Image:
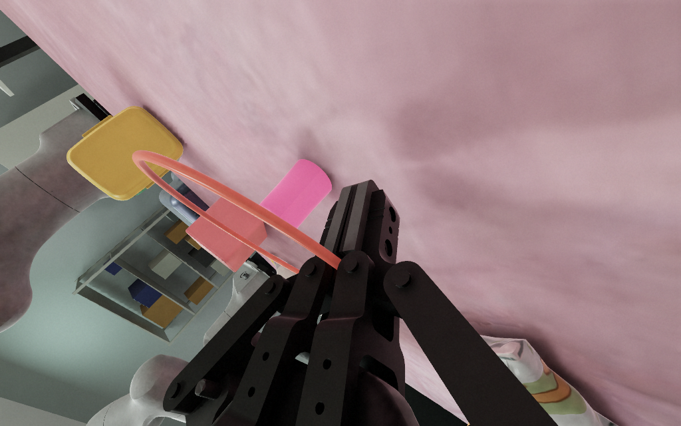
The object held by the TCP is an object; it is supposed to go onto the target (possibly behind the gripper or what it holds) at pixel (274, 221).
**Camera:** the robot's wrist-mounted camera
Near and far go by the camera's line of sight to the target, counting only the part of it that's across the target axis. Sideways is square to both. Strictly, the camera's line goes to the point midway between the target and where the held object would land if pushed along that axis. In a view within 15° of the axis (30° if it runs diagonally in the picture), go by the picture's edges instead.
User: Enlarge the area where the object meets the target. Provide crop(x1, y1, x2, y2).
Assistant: crop(0, 26, 400, 426)
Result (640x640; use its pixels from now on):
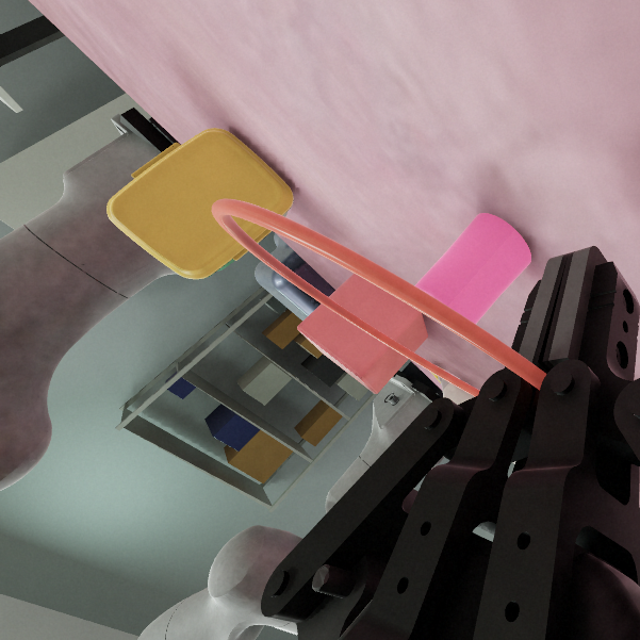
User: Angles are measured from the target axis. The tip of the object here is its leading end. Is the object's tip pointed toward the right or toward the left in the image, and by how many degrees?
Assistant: Toward the left, 8°
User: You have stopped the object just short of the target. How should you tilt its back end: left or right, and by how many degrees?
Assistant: Left, 8°
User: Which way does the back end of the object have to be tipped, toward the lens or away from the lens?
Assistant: Toward the lens
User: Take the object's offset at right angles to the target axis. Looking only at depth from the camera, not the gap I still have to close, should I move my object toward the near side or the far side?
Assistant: Toward the far side.
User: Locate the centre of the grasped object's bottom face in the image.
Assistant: (426, 341)
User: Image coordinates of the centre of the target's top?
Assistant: (439, 312)
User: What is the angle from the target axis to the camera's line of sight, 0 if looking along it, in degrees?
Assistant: 76 degrees
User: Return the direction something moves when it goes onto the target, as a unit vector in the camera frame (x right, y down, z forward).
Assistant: [0.56, -0.72, 0.41]
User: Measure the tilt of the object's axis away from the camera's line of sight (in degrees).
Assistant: 83 degrees
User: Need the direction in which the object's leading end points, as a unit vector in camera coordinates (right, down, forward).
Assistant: [0.48, -0.82, 0.32]
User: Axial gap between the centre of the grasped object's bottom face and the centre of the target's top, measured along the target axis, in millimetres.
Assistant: 14.4 mm
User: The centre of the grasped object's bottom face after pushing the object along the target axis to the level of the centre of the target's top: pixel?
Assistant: (453, 311)
